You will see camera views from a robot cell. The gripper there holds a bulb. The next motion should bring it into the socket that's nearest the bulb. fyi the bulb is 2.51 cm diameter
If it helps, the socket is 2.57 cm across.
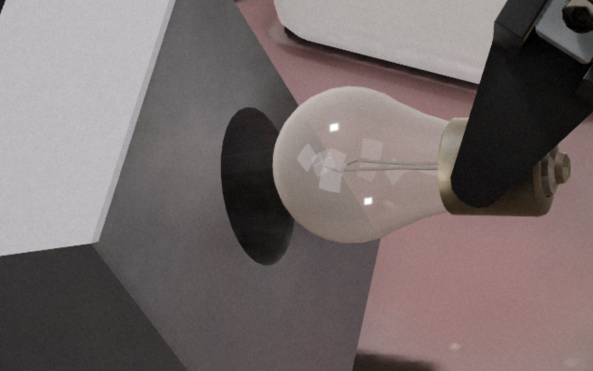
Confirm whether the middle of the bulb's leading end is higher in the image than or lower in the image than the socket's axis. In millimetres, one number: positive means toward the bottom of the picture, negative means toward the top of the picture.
-3

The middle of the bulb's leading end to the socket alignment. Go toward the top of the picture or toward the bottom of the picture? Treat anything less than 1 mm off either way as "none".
down

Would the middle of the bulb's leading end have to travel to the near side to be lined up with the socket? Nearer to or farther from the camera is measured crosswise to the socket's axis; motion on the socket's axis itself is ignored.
yes

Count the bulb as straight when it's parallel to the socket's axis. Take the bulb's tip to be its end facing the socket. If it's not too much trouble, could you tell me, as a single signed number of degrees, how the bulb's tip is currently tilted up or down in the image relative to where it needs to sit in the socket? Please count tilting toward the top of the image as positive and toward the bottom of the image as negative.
+9°

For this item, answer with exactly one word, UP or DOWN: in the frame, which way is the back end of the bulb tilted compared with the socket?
DOWN

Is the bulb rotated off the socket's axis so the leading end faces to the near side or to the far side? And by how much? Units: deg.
4° to the near side

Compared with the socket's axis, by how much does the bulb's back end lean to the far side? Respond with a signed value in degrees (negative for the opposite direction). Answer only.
4

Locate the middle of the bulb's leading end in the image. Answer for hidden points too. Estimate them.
(278, 163)

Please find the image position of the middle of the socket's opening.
(259, 186)

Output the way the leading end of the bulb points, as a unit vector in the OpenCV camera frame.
[-0.95, -0.01, 0.31]

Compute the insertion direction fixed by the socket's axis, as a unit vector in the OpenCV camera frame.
[-0.91, 0.13, 0.38]

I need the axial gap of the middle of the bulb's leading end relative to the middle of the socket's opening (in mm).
3

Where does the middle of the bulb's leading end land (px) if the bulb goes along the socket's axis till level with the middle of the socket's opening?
(260, 166)

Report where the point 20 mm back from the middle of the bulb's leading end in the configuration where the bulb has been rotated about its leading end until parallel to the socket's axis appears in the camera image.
(390, 147)

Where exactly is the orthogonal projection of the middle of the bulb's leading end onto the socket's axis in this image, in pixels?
(276, 183)
